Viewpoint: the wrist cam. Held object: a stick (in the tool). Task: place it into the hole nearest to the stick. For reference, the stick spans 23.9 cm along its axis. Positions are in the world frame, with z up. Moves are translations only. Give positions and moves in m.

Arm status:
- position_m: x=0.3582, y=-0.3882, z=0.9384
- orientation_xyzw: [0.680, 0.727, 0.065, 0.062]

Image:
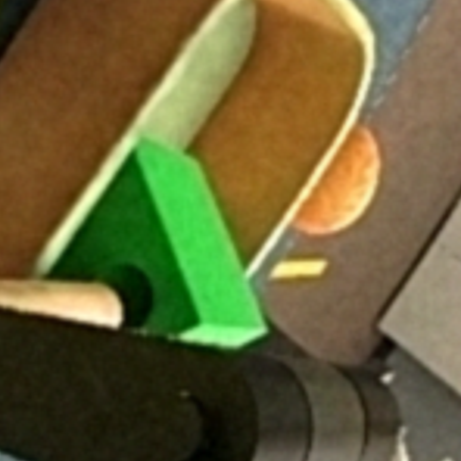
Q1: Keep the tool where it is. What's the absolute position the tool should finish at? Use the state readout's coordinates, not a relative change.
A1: x=0.3582, y=-0.3882, z=0.9384
